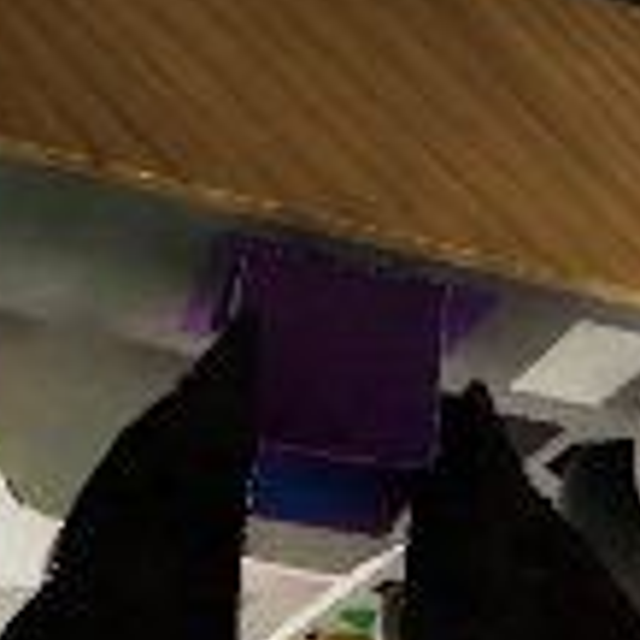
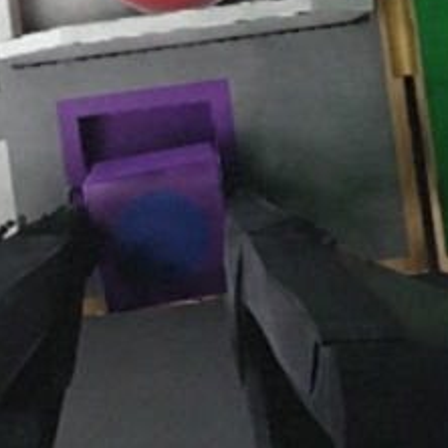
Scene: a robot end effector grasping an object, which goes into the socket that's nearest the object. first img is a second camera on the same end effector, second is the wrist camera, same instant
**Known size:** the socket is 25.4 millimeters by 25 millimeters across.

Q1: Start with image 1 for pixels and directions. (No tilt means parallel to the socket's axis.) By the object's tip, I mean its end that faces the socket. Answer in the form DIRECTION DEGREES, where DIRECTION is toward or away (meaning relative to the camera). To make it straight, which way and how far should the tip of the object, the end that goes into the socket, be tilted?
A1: toward 5
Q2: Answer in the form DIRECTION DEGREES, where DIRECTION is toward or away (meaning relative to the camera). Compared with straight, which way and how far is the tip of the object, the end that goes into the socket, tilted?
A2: away 5
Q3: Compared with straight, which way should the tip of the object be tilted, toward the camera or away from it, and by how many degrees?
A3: Toward the camera, 5°
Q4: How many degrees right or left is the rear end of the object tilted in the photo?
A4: 2° right.
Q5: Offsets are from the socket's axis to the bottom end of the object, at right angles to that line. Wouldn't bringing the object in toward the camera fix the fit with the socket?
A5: No
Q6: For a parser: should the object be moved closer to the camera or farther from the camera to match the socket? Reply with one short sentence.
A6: It should be moved farther from the camera.
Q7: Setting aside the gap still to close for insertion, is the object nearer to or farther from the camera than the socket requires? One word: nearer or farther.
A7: nearer
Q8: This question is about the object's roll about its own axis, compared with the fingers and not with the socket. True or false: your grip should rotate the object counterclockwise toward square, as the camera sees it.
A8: False
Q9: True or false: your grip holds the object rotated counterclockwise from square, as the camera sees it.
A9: True
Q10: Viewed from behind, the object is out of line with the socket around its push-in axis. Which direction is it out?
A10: Counterclockwise
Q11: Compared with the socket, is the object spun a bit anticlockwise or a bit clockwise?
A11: anticlockwise
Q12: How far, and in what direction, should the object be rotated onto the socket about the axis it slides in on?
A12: 4 degrees clockwise
